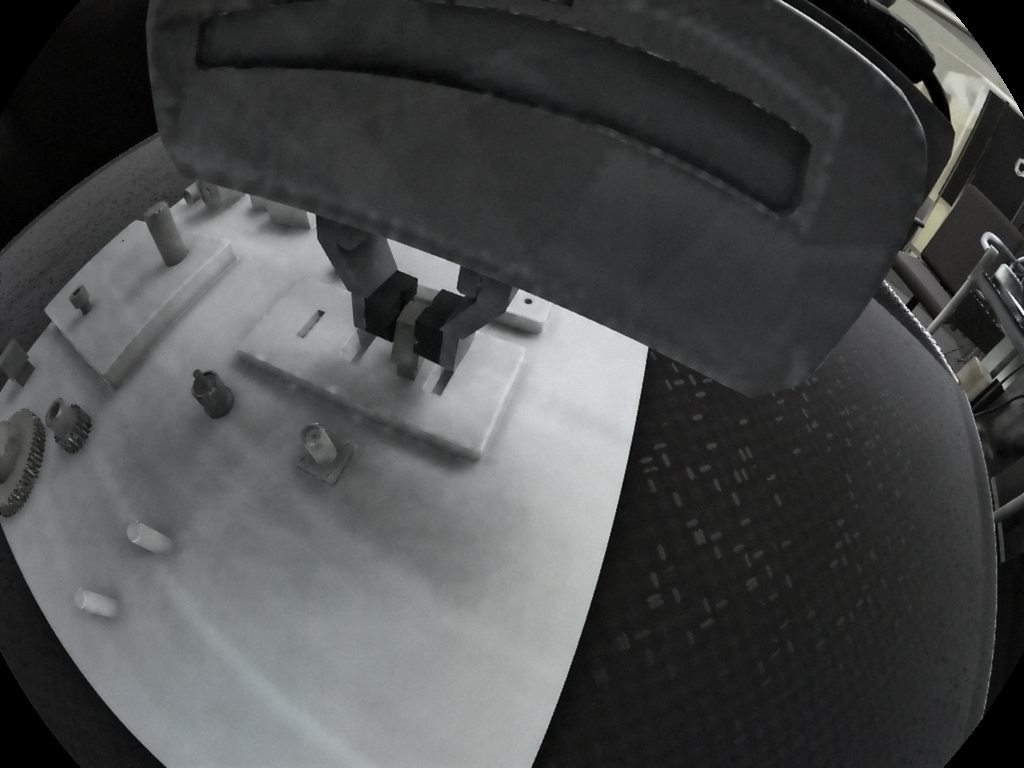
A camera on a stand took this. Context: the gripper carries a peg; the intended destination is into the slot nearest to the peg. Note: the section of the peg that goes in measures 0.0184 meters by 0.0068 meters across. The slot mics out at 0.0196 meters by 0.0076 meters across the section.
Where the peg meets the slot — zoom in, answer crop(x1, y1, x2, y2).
crop(360, 280, 510, 430)
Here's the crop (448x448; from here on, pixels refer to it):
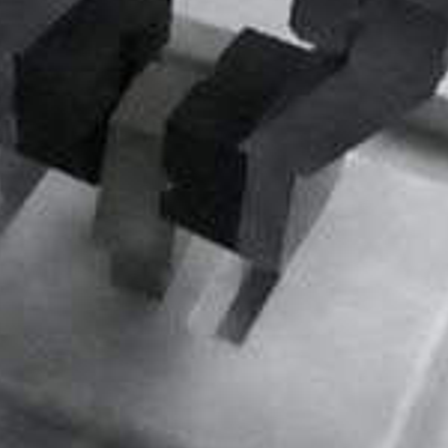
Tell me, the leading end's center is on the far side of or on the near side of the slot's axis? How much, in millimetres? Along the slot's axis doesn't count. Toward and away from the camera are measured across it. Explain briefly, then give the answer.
Leading end at (164, 236), slot at (247, 276)
Gap along the axis ≈ 1.9 mm
Pushed straight in, it lands at (165, 245)
Its miss has a component of 39.6 px to the far side
Scale that way ≈ 6.28 px/mm
Offset = 39.6 / 6.28 = 6.3 mm
=> 6.3 mm to the far side
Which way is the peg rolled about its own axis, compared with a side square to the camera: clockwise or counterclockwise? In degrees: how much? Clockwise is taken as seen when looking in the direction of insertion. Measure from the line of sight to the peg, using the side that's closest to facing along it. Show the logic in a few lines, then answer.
Across its leading end, its midline runs from (139, 227) to (189, 244)
Square to the camera, that would run from (137, 235) to (191, 236)
So it's rolled about 21° clockwise
=> 21° clockwise
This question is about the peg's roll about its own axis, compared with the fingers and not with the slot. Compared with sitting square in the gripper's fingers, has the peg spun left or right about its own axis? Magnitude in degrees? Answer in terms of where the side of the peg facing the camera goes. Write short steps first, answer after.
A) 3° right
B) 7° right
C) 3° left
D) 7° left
Across its leading end, its midline runs from (139, 227) to (189, 244)
Square in the fingers, that would run from (140, 225) to (187, 247)
So it's rolled about 7° right
=> B
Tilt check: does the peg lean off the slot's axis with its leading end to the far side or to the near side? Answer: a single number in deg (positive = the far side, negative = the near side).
+5
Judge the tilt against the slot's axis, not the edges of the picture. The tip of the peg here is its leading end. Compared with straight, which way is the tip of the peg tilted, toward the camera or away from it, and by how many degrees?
Away from the camera, 5°
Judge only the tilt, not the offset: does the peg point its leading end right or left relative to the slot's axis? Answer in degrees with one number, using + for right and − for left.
-6
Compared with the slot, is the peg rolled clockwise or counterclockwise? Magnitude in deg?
6° counterclockwise
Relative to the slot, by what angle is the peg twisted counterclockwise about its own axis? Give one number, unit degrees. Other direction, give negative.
+6
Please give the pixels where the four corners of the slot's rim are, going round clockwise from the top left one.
(253, 211), (307, 230), (240, 346), (184, 325)
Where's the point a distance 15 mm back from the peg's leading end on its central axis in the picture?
(165, 161)
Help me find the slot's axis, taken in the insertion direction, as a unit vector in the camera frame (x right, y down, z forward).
[-0.10, 0.58, 0.81]
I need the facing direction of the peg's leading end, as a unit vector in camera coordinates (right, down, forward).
[-0.21, 0.52, 0.83]
